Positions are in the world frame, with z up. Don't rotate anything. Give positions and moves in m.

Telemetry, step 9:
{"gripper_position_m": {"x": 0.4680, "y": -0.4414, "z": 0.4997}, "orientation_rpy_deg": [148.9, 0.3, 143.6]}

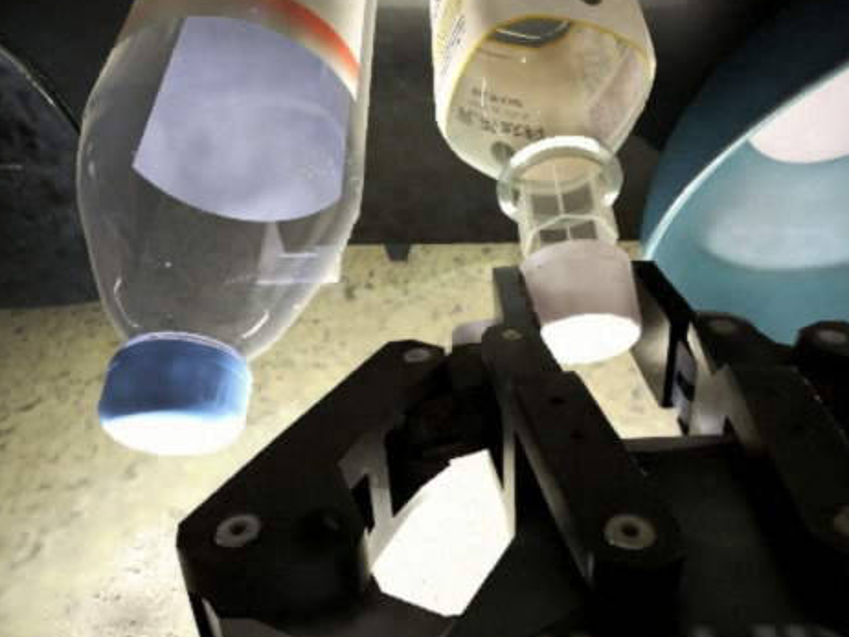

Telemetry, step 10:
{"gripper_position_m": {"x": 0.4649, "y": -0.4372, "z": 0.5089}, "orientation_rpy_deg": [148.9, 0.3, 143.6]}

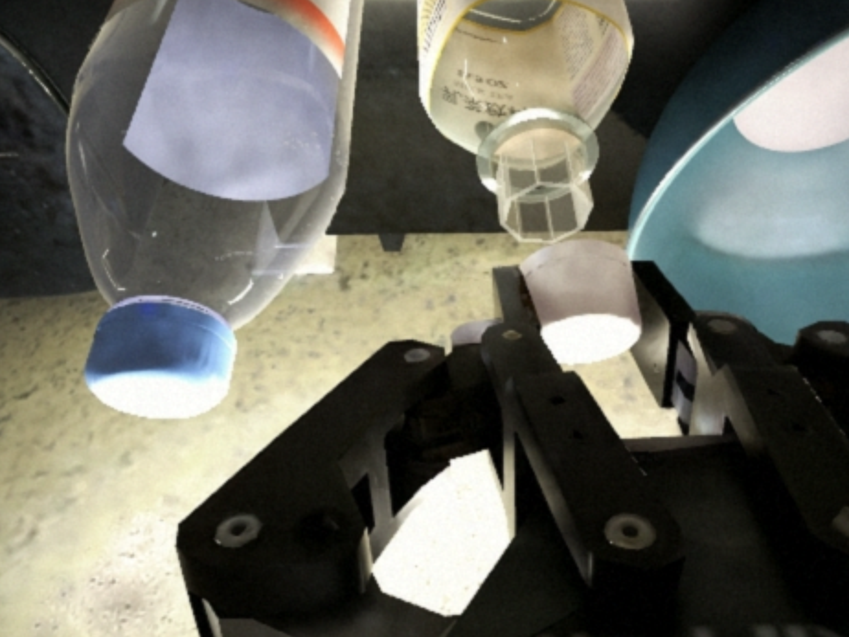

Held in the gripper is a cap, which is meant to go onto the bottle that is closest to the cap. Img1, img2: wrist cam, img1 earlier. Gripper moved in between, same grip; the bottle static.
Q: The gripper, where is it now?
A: {"x": 0.4649, "y": -0.4372, "z": 0.5089}
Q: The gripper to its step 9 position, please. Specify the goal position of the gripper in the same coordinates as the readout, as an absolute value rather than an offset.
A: {"x": 0.4680, "y": -0.4414, "z": 0.4997}
